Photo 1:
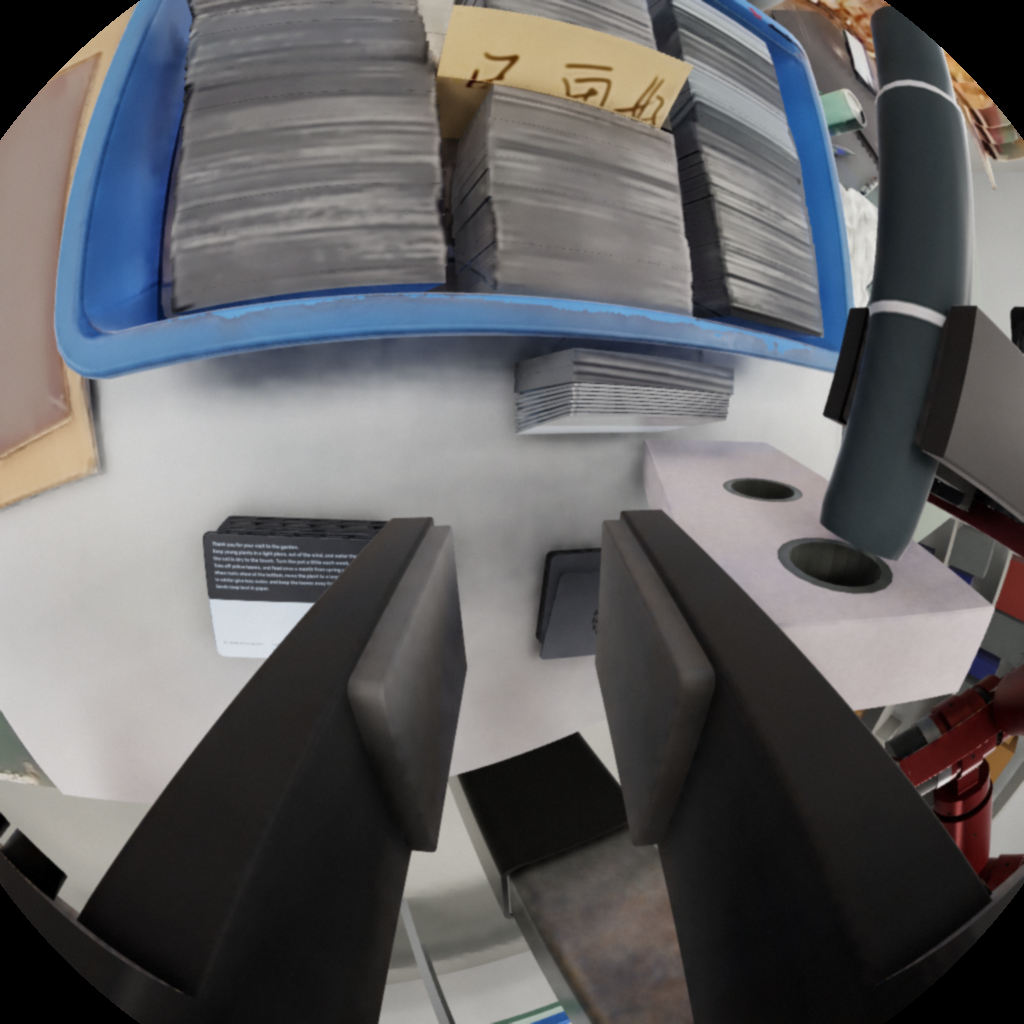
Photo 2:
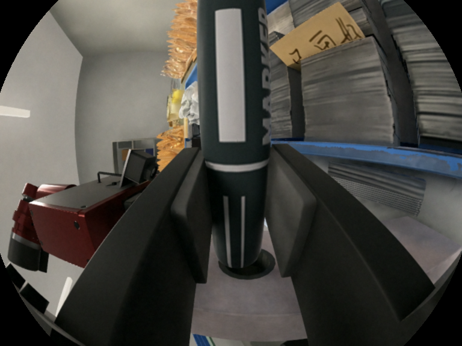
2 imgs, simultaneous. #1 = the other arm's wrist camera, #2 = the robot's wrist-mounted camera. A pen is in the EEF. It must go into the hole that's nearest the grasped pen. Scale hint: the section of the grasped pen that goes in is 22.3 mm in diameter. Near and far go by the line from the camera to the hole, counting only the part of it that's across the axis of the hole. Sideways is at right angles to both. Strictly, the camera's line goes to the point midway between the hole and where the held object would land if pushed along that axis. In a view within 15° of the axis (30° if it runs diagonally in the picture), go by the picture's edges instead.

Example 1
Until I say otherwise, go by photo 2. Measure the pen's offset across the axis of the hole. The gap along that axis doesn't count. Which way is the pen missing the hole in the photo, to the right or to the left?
It's missing it to the left.
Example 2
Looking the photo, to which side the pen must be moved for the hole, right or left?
Right
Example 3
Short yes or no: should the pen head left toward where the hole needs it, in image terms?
No
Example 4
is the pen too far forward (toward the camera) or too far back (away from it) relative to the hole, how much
too far forward, 2.1 mm
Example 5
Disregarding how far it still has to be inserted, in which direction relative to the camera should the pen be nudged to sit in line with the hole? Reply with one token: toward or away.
away
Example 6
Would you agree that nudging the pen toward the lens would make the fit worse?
Yes
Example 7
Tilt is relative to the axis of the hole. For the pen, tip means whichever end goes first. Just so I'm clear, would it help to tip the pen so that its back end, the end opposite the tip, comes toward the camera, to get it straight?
No
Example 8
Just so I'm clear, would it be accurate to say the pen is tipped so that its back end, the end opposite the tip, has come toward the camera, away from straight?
Yes
